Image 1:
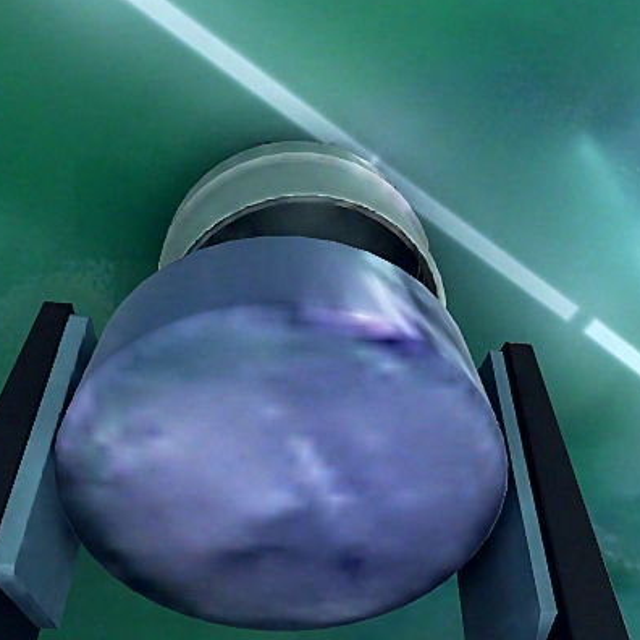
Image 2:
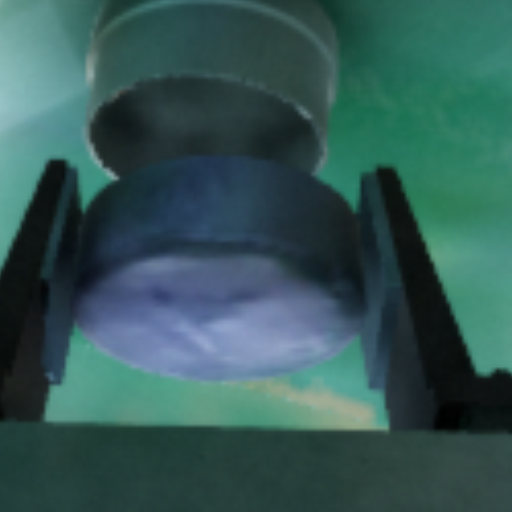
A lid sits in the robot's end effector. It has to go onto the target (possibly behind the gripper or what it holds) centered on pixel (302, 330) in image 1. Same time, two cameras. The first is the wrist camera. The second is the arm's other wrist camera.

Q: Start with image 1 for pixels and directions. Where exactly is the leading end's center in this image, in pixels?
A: [282, 408]
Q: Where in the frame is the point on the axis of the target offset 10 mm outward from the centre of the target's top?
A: [305, 356]
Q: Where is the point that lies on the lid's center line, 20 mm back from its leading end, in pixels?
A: [280, 504]
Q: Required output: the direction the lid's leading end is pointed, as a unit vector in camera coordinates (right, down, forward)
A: [0.01, -0.54, 0.84]
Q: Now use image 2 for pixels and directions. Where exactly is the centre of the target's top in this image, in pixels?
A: [205, 147]
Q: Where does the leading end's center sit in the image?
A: [219, 241]
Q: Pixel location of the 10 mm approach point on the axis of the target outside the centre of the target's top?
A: [202, 183]
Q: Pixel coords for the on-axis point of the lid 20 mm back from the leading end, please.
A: [218, 321]
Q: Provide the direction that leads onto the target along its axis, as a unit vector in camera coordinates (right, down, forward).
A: [0.07, -0.86, 0.51]
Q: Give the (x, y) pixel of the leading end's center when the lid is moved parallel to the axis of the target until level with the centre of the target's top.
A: [226, 146]
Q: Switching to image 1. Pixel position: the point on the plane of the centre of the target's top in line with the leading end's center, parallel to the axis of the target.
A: [277, 333]
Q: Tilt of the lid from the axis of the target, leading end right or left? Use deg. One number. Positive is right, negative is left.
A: +4
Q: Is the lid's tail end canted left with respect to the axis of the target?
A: Yes
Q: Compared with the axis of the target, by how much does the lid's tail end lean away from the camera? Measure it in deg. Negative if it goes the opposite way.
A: +4
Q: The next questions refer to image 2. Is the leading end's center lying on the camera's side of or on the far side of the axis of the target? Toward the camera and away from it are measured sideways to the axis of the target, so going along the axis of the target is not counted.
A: Camera's side
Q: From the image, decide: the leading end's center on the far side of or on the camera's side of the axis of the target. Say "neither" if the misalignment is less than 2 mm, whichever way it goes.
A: neither
